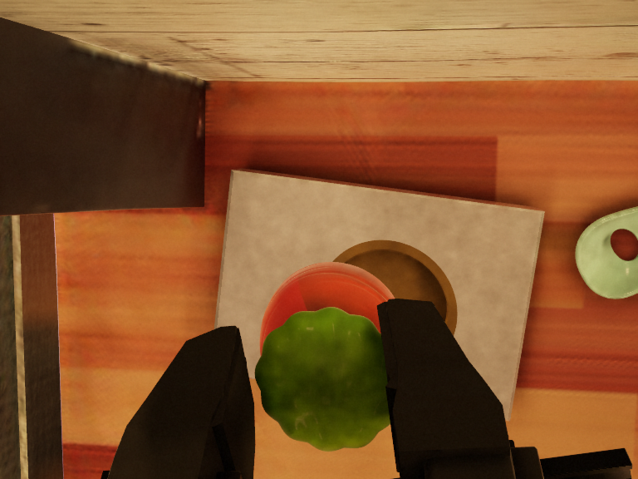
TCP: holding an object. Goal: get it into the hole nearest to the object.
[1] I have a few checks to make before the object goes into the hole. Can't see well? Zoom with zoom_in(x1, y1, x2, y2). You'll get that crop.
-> zoom_in(200, 189, 490, 479)
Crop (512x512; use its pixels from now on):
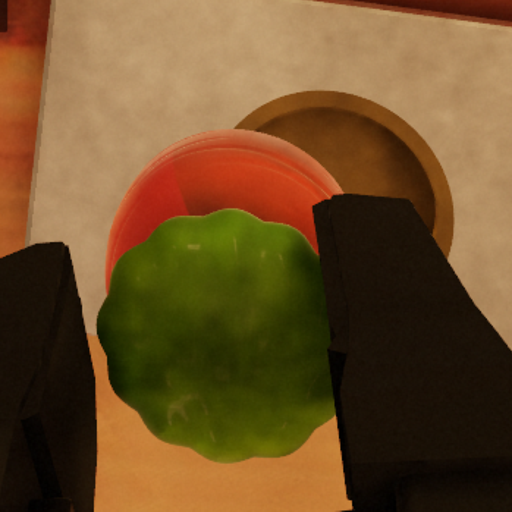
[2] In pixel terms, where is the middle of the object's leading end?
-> (233, 253)
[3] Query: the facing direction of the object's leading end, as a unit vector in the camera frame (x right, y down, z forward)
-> [0.05, -0.11, 0.99]
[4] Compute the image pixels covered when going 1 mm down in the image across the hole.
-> 5.2
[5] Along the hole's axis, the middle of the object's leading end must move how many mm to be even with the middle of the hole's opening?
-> Unclear when looking along the axis: roughly 50 to 76 mm. A side view would help.
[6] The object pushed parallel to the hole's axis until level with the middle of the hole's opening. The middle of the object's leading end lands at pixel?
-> (267, 181)
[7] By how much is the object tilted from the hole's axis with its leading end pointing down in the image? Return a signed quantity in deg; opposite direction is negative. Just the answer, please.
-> +1
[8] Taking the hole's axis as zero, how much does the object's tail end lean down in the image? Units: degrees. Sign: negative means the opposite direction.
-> -1
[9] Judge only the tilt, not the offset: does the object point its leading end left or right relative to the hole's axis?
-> Left
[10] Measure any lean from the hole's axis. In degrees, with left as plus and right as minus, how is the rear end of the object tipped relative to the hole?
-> -5°
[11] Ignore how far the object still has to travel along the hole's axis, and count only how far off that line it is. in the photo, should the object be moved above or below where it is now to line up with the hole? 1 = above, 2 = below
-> 2
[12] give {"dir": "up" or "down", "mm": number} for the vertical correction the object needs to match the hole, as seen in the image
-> {"dir": "down", "mm": 6.8}
